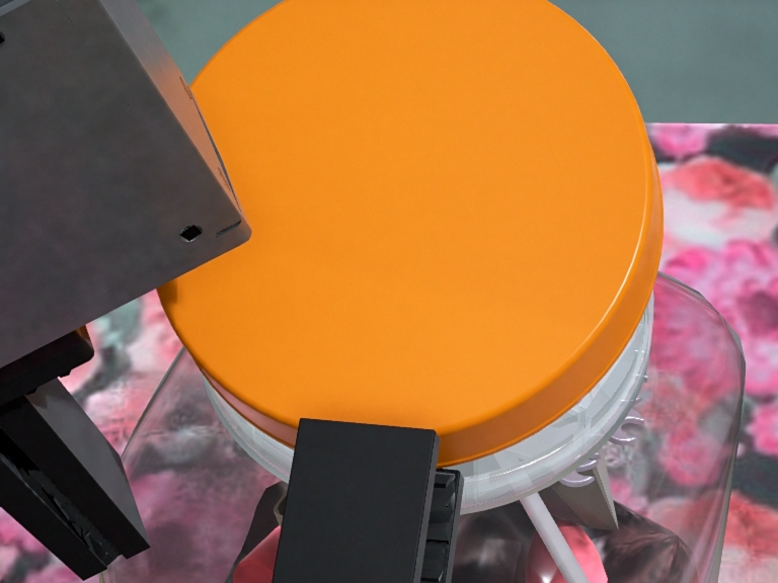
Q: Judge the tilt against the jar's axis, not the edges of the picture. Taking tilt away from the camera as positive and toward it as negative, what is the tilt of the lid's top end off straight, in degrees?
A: -17.9°
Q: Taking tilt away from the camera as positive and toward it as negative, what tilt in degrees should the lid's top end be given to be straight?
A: +17.9°
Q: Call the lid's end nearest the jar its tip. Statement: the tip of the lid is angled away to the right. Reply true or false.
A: true
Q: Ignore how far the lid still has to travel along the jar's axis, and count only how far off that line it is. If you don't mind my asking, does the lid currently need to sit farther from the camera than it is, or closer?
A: farther
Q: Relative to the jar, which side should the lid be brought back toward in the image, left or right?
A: Right
